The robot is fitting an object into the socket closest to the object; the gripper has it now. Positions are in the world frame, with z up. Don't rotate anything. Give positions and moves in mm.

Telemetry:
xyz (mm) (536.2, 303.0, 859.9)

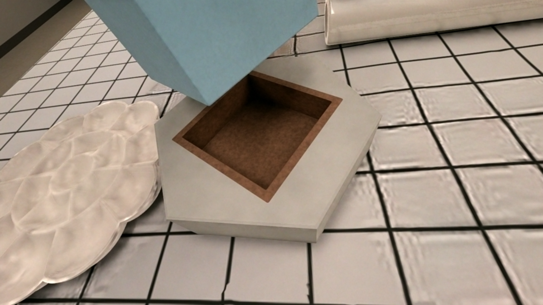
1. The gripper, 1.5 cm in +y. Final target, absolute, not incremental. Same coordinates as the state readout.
(536.2, 318.0, 859.9)

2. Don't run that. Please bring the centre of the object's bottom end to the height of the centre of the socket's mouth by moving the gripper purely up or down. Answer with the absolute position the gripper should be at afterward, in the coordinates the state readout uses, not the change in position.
(536.2, 303.0, 817.6)
